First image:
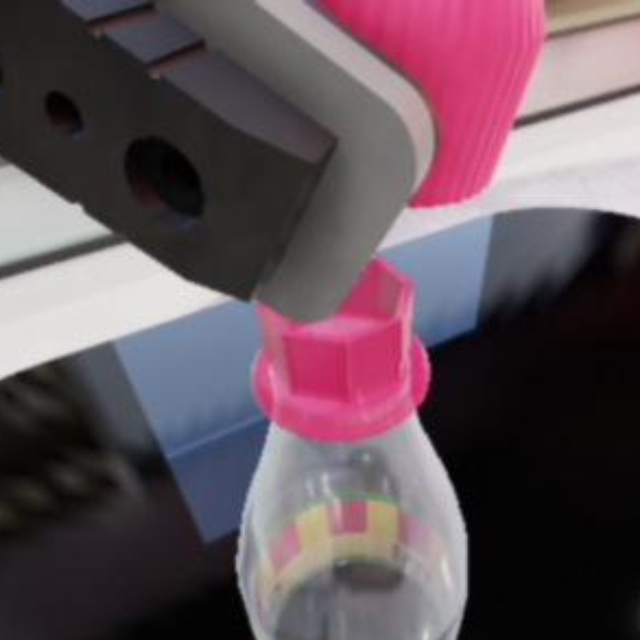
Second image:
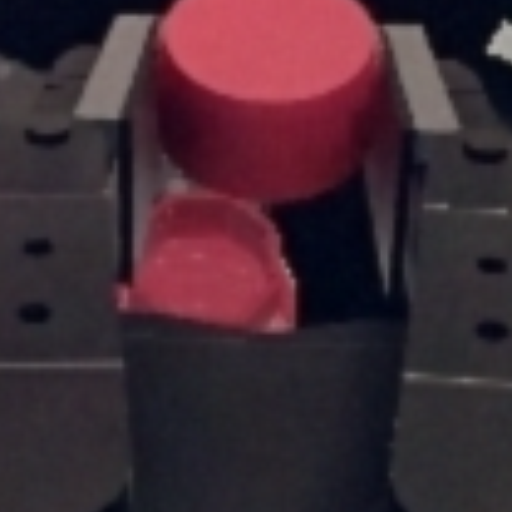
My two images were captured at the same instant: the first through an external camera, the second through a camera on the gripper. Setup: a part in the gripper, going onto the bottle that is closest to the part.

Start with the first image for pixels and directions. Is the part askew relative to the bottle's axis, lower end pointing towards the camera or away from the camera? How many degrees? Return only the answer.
away, 1°
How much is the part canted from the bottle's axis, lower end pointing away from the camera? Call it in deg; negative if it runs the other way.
1
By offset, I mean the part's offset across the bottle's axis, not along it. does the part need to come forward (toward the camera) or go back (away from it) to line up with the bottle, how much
back, 9.3 mm
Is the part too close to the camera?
Yes.
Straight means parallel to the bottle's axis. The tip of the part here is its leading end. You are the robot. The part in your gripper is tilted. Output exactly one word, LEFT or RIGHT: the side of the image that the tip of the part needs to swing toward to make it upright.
RIGHT
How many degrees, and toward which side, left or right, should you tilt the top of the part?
12 degrees, left
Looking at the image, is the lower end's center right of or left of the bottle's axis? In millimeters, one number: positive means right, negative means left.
4.2
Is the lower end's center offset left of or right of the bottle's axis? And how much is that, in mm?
right, 4.2 mm
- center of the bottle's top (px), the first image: (335, 292)
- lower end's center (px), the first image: (359, 136)
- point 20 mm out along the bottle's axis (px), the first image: (325, 162)
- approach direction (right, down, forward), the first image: [0.04, 0.67, 0.74]
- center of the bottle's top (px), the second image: (204, 256)
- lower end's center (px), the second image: (265, 121)
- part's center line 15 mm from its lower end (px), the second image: (269, 36)
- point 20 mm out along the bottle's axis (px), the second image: (210, 188)
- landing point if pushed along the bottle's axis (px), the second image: (251, 218)
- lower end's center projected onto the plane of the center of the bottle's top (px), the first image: (364, 328)
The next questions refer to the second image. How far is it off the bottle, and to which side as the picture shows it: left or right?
6.6 mm to the right
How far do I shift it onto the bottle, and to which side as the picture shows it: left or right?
6.6 mm to the left
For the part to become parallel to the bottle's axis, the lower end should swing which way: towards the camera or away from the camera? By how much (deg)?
away, 11°
